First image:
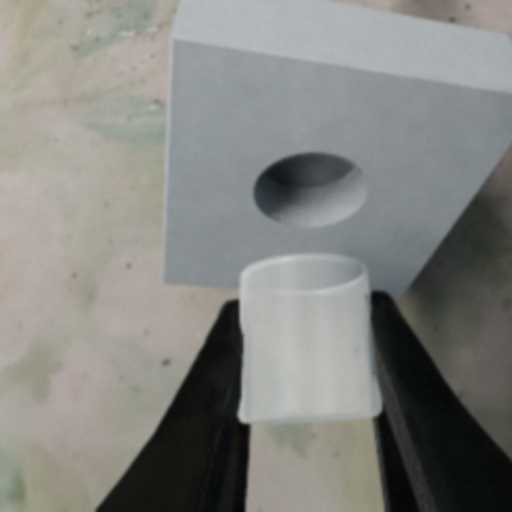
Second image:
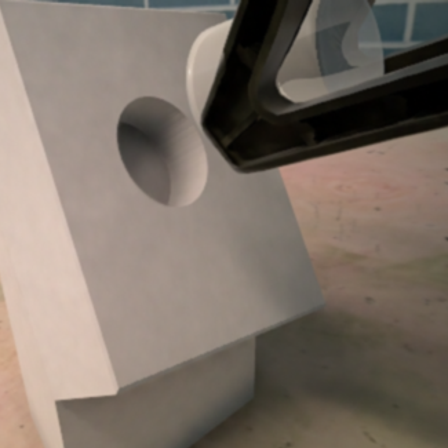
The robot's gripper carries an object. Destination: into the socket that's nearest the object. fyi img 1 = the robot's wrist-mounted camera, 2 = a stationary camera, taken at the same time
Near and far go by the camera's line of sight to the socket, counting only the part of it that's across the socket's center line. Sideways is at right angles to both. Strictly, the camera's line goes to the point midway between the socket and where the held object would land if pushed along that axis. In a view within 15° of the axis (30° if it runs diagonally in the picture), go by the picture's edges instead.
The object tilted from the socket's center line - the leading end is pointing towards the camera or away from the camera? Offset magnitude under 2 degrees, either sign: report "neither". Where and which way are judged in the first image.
Towards
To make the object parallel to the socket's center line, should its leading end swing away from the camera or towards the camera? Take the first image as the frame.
Away
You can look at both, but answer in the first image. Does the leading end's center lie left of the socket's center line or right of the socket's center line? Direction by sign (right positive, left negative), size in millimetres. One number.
-3
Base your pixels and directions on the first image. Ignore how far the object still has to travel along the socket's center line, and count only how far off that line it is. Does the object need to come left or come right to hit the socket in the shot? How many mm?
Right, 3 mm
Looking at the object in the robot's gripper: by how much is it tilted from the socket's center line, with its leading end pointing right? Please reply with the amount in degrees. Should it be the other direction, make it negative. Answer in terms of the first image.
1
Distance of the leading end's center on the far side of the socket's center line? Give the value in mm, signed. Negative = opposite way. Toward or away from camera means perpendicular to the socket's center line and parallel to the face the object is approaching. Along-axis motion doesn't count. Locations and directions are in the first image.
-4
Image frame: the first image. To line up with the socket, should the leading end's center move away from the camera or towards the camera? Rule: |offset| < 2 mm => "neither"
Away
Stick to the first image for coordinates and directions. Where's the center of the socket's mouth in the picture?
(311, 193)
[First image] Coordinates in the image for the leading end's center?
(304, 274)
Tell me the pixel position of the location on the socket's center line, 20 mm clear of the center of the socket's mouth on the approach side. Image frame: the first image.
(316, 264)
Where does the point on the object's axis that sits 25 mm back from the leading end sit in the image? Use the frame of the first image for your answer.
(310, 417)
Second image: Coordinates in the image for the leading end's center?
(226, 91)
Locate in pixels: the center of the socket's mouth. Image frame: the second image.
(164, 150)
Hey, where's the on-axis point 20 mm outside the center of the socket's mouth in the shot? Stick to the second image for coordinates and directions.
(226, 113)
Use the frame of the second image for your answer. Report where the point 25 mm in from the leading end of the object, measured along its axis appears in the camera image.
(349, 52)
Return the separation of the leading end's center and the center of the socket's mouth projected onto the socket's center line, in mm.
24 mm
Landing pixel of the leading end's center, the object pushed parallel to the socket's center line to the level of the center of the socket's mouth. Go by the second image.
(149, 141)
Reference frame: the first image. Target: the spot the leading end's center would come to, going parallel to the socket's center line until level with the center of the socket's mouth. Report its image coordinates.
(299, 184)
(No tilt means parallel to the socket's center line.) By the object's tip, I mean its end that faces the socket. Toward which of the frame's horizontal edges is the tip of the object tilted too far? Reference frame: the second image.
Toward the top edge
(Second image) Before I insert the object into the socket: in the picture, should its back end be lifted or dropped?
Lifted
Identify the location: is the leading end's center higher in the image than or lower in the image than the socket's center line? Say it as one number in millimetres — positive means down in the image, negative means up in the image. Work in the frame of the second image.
-4
